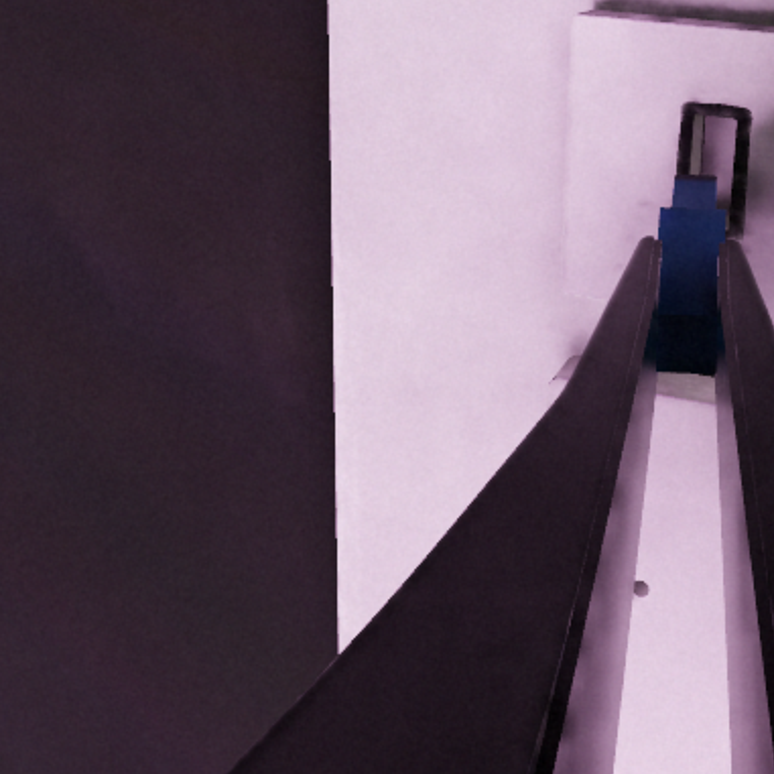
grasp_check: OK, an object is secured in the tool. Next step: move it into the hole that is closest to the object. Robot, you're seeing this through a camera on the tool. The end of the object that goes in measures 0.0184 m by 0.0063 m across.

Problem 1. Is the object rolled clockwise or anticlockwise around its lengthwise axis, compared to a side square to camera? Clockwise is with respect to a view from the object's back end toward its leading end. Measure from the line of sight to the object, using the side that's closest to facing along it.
anticlockwise
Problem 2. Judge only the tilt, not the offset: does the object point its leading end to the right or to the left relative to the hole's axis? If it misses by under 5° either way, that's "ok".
left
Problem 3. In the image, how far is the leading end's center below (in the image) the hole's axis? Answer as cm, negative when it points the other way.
0.6
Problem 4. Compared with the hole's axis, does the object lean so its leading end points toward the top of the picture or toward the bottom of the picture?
up
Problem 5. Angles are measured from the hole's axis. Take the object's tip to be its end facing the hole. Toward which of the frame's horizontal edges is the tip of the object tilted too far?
Toward the top edge
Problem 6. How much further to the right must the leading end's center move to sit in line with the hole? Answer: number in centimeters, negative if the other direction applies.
0.1
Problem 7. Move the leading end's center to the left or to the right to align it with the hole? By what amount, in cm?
0.1 cm right
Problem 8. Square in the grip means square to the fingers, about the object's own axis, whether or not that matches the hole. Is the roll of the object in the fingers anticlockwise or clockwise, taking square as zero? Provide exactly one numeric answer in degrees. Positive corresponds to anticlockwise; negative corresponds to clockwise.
0
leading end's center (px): [694, 226]
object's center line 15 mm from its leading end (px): [690, 287]
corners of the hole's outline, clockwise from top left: [692, 113], [737, 118], [728, 233], [685, 227]
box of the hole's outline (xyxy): [685, 113, 737, 233]
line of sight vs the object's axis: 34°
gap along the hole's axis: 1.0 cm
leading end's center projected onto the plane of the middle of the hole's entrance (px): [707, 207]
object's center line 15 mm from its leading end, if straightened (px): [670, 259]
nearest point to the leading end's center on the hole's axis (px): [697, 190]
